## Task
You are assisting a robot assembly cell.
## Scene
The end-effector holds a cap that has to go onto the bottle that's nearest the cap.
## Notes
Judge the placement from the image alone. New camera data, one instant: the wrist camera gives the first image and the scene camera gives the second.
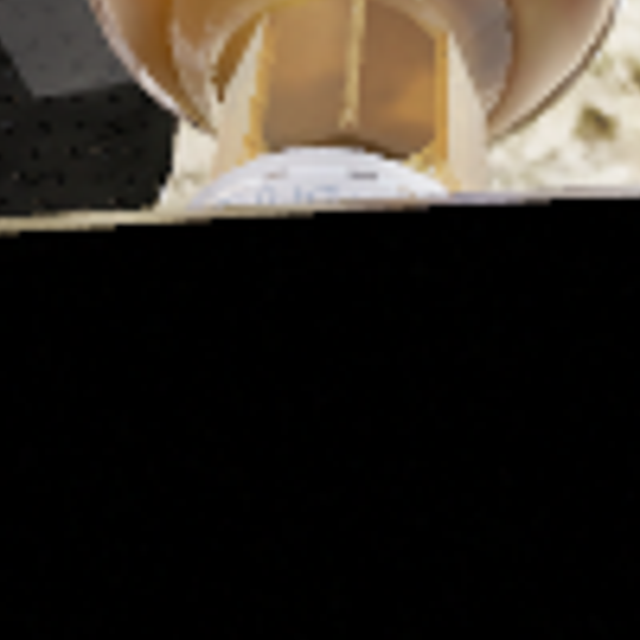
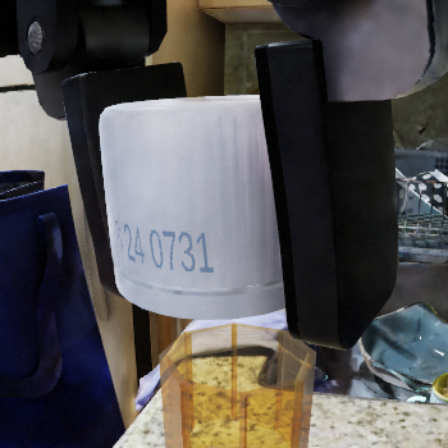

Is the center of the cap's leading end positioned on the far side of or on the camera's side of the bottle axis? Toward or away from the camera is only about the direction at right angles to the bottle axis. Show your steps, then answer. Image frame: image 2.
Image 2: leading end at (221, 271), bottle at (238, 354)
Image 1: leading end at (329, 311), bottle at (342, 240)
Let g be the gap along the axis, d the offset away from image 2's camera, and s the offset to the right in image 2
s ≈ -2.8 mm
In image 2 it looks 11.9 mm out along the axis: 0.88 g + 0.47 d + 0.01 s = 11.9
In image 1 it looks -0.5 mm across the axis (right is positive): 0.7 d - 0.71 s = -0.5
Solving: g = 15.5 mm, d = -3.6 mm
Final answer: Camera's side
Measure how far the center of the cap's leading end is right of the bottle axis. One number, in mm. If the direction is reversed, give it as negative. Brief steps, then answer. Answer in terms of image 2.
Leading end at (221, 271), bottle at (238, 354)
Gap along the axis ≈ 15.5 mm
Pushed straight on, it lands at (220, 365)
Its miss has a component of 17.5 px left
Scale that way ≈ 6.26 px/mm
Offset = 17.5 / 6.26 = 2.8 mm
Final answer: -2.8
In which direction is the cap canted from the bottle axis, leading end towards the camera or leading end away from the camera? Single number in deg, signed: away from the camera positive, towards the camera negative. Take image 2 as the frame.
4
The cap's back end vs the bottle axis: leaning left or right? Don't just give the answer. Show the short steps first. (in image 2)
Leading end at (221, 271)
20 mm back along its center line: (215, 133)
If it were straight, that would be at (222, 132)
The difference has a component of 7.1 px left
At about 7.34 px/mm, that's 7.1 / 7.34 = 1.0 mm
Its back end leans asin(1.0 / 20) = 3° that way, so its leading end points right
Final answer: Left
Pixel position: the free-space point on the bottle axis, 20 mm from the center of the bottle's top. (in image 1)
(327, 392)
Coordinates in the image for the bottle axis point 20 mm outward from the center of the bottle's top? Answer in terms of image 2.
(240, 235)
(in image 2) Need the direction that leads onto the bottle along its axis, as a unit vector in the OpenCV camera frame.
[-0.02, 0.97, 0.22]
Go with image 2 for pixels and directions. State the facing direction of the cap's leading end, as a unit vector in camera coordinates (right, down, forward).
[0.03, 0.96, 0.28]
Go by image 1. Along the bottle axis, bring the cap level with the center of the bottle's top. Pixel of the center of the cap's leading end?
(340, 197)
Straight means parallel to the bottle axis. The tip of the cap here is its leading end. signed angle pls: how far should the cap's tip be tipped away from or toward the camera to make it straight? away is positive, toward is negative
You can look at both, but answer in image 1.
-4°
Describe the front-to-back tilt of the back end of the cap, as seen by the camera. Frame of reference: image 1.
Leaning toward the camera
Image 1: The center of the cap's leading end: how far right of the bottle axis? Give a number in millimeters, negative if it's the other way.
-0.5
